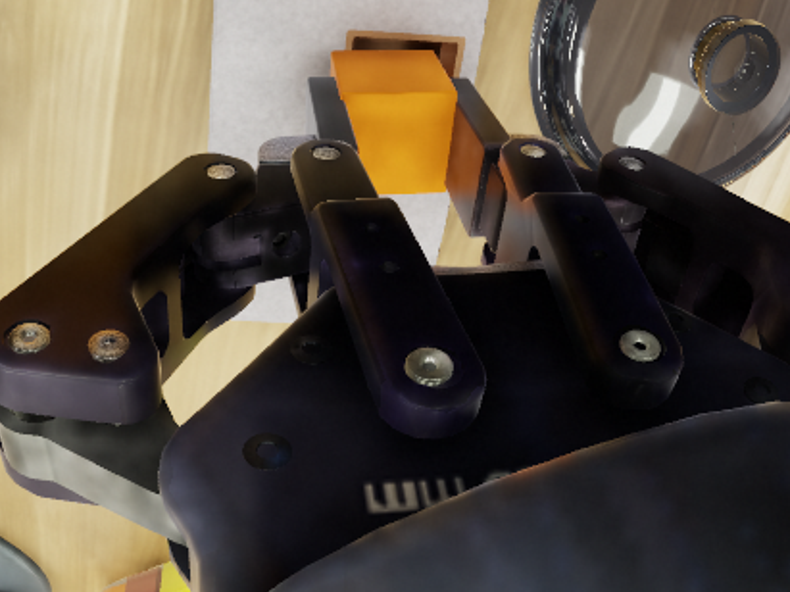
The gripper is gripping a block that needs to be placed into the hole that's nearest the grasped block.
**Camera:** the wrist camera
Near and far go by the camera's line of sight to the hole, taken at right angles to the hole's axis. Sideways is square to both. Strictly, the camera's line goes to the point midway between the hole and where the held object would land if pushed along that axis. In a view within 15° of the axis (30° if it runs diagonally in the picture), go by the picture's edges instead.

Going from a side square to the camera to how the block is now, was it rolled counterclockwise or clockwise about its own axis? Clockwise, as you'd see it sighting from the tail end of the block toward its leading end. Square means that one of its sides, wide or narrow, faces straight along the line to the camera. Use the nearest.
clockwise
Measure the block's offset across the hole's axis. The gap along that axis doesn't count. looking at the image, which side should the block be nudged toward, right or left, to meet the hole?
right
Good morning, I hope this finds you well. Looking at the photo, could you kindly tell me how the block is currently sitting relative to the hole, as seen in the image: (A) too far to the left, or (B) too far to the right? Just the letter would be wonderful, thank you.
A
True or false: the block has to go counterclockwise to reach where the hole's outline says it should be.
False.
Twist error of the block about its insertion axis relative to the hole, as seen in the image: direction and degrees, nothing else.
counterclockwise 4°
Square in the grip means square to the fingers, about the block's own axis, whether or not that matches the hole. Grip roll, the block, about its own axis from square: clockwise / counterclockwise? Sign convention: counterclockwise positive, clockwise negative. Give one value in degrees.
2
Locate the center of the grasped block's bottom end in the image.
(379, 97)
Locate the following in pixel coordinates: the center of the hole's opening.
(399, 90)
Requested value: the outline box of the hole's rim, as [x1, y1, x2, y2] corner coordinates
[341, 36, 458, 139]
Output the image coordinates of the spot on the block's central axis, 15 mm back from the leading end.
(389, 124)
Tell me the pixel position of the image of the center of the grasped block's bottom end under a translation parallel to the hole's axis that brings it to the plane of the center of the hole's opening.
(379, 95)
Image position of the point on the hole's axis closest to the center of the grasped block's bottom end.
(400, 92)
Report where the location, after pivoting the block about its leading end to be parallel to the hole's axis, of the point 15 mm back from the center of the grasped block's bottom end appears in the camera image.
(388, 124)
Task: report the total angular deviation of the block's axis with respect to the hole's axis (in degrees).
0
